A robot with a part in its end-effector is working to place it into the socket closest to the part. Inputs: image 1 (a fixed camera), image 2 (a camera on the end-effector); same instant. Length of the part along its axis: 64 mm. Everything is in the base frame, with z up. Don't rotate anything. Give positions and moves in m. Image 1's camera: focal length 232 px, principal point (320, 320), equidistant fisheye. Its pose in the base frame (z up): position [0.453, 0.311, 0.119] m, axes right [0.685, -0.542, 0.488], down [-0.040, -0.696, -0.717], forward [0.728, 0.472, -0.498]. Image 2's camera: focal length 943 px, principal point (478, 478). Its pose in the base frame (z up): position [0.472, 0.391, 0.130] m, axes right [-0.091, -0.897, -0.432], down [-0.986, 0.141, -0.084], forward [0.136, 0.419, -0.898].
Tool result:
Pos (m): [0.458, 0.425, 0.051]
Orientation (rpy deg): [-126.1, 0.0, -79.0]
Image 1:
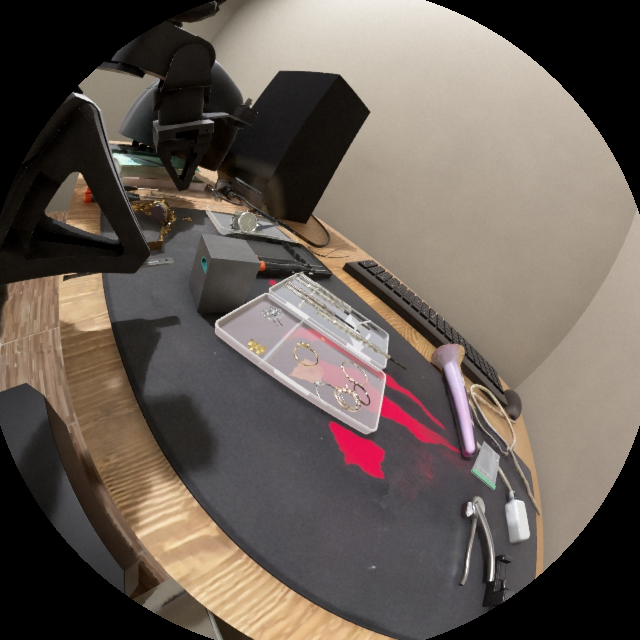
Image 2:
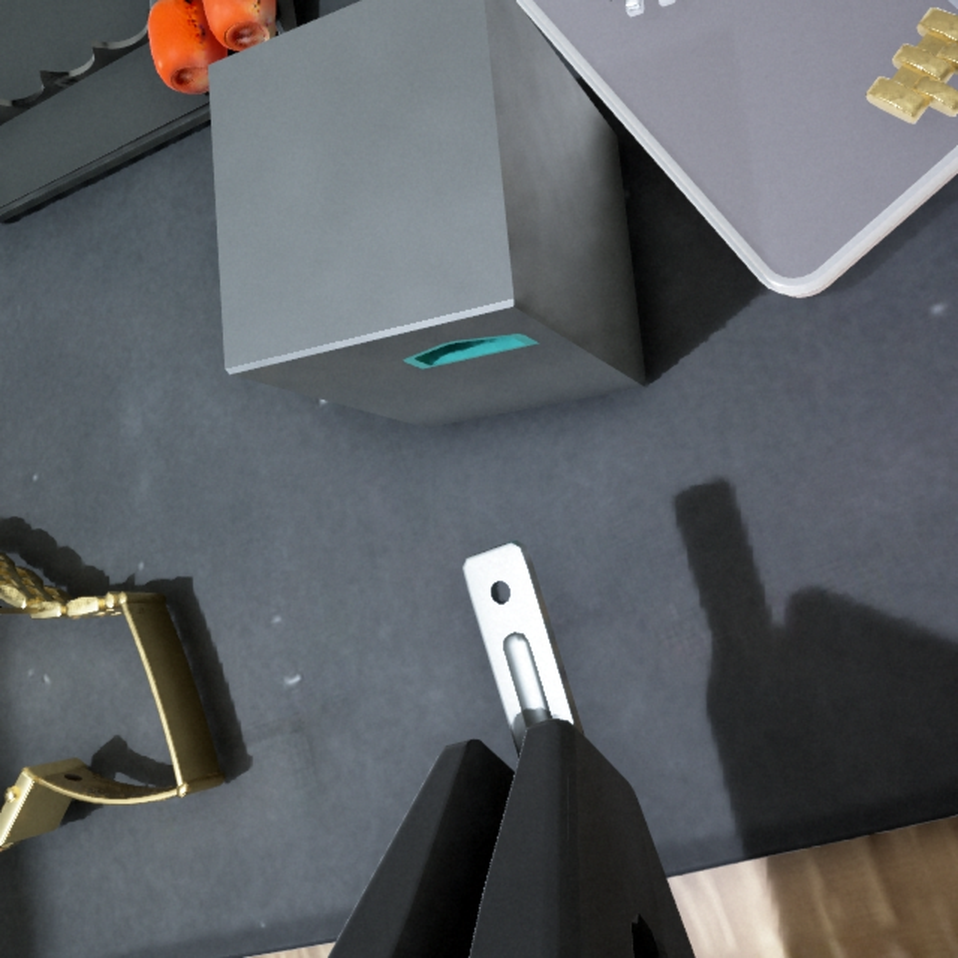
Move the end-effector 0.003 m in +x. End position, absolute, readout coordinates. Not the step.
[0.461, 0.425, 0.051]
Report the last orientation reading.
[-126.1, 0.0, -79.0]
